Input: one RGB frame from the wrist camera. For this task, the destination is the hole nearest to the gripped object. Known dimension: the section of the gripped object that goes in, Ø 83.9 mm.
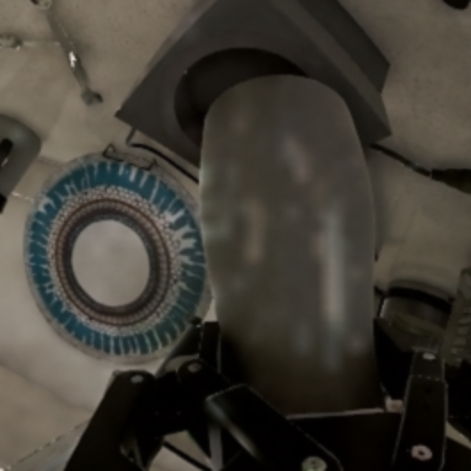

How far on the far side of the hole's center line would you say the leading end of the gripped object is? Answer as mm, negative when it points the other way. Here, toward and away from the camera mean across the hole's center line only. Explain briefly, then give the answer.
Leading end at [277, 122], hole at [246, 112]
Gap along the axis ≈ 10.8 mm
Pushed straight in, it lands at [278, 112]
Its miss has a component of 3.9 px to the near side
Scale that way ≈ 1.36 px/mm
Offset = 3.9 / 1.36 = 2.9 mm
Answer: -2.9
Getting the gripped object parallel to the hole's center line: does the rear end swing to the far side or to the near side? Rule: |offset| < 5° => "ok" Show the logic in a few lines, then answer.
Leading end at [277, 122]
50 mm back along its center line: [285, 199]
If it were straight, that would be at [272, 183]
The difference has a component of 16.3 px to the far side
At about 1.41 px/mm, that's 16.3 / 1.41 = 11.6 mm
Its rear end leans asin(11.6 / 50) = 13° that way, so its leading end points to the near side
Answer: near side
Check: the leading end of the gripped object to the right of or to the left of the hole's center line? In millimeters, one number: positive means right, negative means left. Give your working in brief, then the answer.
Leading end at [277, 122], hole at [246, 112]
Gap along the axis ≈ 10.8 mm
Pushed straight in, it lands at [278, 112]
Its miss has a component of 31.4 px right
Scale that way ≈ 1.75 px/mm
Offset = 31.4 / 1.75 = 17.9 mm
Answer: 17.9
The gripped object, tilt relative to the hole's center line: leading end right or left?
left
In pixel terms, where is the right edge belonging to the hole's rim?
[319, 123]
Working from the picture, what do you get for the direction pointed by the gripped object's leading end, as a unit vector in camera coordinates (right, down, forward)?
[-0.03, -0.99, 0.13]
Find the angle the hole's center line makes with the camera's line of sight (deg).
35°
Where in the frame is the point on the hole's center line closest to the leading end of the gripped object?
[244, 122]
